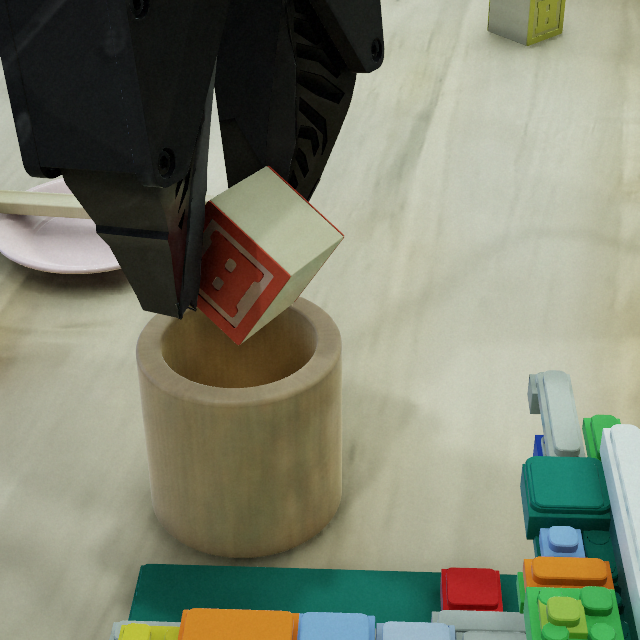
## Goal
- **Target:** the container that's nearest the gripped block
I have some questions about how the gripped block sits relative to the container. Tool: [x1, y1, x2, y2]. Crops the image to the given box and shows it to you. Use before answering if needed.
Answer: [110, 140, 420, 450]
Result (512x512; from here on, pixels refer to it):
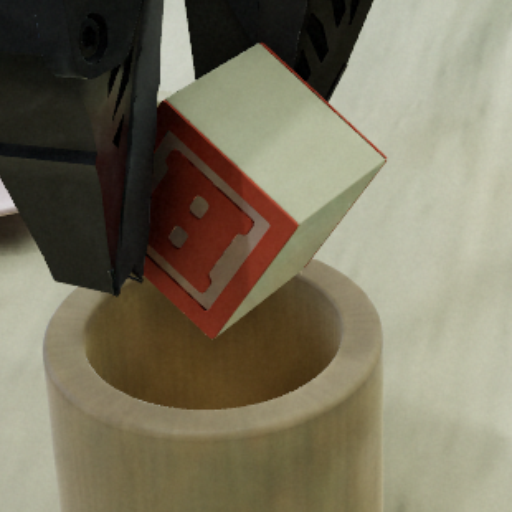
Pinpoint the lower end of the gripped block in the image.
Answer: (197, 244)
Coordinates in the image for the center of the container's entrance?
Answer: (213, 330)
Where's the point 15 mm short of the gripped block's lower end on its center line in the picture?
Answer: (238, 186)
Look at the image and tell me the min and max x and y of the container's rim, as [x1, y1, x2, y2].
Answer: [83, 259, 342, 408]
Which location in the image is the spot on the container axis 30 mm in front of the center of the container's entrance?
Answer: (204, 179)
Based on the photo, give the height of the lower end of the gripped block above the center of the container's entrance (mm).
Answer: 16.7 mm
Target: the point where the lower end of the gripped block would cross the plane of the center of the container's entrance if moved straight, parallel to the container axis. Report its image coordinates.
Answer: (202, 326)
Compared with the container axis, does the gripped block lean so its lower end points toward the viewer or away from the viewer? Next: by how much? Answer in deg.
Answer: away, 14°
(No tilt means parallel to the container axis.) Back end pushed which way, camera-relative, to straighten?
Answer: Away from the camera.
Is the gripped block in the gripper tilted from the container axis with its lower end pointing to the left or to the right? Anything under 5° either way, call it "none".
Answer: left
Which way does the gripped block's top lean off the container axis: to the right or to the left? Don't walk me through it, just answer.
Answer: right
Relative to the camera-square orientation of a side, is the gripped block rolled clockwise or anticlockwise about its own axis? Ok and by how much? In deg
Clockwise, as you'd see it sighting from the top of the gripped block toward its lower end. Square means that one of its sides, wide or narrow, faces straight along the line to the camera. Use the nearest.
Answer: clockwise, 12°
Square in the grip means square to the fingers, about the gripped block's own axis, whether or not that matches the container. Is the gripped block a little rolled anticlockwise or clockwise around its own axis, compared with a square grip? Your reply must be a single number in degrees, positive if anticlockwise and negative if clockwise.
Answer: 0
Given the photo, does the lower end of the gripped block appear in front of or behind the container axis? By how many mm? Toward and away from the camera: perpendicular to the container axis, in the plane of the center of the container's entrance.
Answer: behind, 1.2 mm
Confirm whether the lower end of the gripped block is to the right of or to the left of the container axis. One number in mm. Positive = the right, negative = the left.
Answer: -1.9
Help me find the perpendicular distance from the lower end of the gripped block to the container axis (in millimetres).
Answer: 2.2 mm
